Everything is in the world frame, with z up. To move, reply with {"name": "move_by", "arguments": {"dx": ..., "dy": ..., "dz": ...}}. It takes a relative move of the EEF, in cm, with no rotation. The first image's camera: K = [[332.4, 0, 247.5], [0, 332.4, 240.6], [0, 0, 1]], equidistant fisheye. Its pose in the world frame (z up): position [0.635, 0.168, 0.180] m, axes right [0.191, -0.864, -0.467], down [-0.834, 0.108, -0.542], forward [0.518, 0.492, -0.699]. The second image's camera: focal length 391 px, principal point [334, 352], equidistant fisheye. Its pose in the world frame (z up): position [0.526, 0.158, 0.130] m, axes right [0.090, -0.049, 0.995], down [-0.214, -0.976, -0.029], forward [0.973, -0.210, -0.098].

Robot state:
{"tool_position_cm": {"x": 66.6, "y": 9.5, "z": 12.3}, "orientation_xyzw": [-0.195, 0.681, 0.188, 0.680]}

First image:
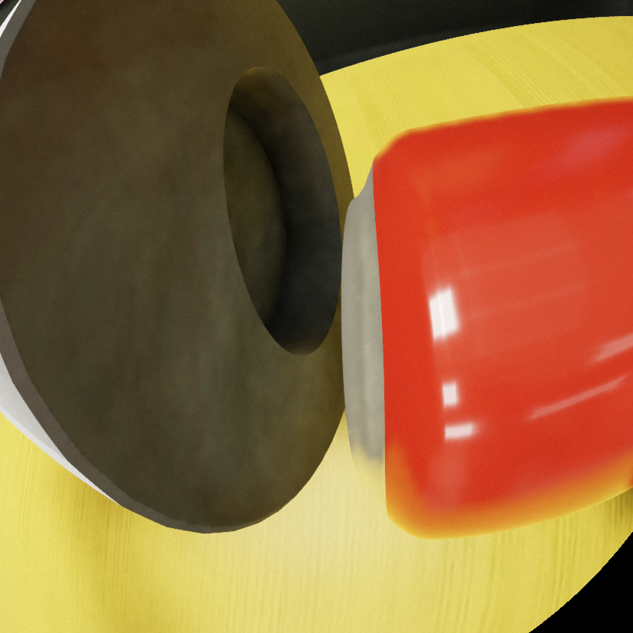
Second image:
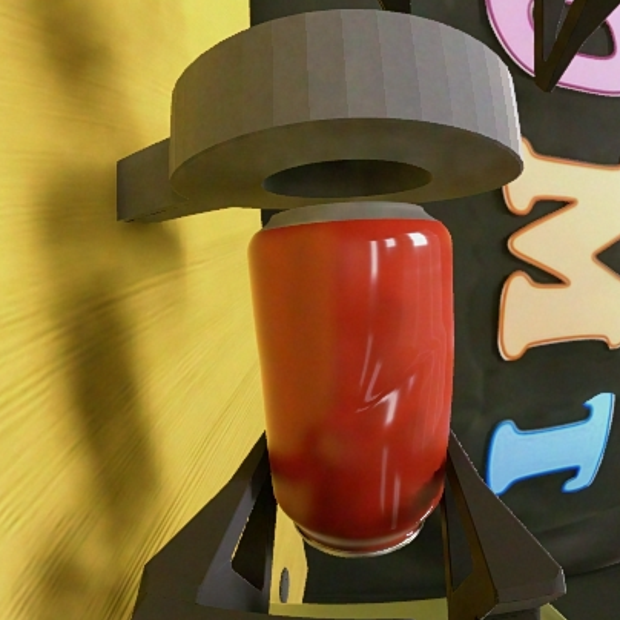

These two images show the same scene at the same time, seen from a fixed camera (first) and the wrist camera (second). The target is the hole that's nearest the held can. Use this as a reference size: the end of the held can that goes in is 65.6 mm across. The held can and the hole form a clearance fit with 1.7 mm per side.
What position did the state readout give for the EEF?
{"x": 66.6, "y": 9.5, "z": 12.3}

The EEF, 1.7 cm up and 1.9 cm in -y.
{"name": "move_by", "arguments": {"dx": 0.0, "dy": -1.9, "dz": 1.7}}
